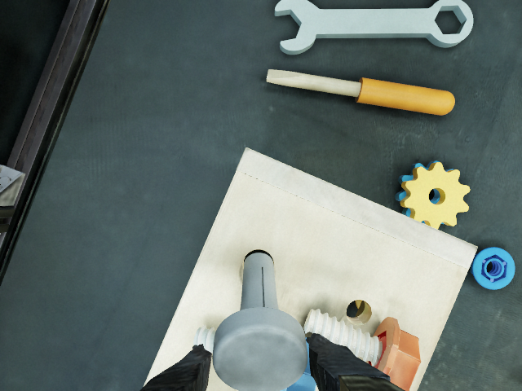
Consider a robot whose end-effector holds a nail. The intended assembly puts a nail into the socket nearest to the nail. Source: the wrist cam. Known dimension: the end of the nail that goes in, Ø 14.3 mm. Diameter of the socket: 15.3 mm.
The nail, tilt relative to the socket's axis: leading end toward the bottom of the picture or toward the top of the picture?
up

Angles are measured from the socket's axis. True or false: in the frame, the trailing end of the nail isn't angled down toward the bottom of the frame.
False

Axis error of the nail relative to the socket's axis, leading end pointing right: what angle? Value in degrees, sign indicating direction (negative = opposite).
-0.5

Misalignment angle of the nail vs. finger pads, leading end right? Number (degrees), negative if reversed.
0.8

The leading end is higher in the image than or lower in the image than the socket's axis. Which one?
higher

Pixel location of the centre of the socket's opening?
(258, 265)

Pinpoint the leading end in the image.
(258, 264)

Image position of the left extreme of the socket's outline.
(242, 265)

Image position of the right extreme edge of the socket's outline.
(274, 265)

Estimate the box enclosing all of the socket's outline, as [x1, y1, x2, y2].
[242, 249, 273, 280]

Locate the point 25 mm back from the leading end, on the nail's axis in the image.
(259, 301)

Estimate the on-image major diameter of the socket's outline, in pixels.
31

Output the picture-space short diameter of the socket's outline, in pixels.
31

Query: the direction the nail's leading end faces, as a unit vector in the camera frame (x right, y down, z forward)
[-0.02, -0.44, 0.90]

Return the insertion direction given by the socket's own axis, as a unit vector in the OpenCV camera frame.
[-0.01, 0.00, 1.00]

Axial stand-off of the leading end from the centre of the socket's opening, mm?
Hard to tell from nearly end-on: about 0 to 16 mm. A look from the side would help.

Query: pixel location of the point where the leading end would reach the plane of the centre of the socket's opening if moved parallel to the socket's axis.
(258, 261)
